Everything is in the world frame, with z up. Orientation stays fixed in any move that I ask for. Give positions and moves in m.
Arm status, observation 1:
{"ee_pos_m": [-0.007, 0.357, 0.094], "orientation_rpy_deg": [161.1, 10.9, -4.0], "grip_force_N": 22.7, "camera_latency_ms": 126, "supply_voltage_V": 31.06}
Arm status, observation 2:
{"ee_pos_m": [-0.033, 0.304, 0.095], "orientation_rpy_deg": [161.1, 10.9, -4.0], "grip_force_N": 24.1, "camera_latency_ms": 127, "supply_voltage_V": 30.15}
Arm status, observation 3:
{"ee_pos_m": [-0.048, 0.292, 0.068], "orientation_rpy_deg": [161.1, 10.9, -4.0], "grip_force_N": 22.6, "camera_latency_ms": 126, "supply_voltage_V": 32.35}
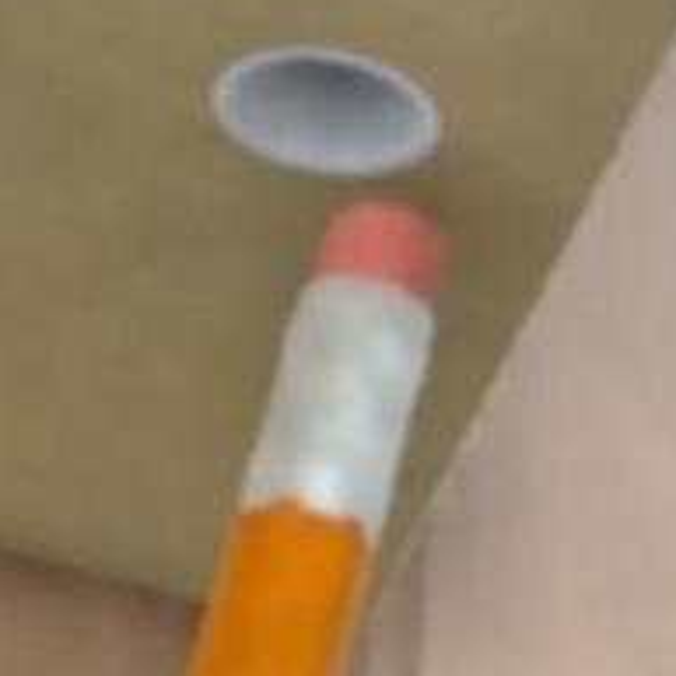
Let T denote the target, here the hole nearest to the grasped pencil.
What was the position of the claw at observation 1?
[-0.007, 0.357, 0.094]
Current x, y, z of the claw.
[-0.048, 0.292, 0.068]
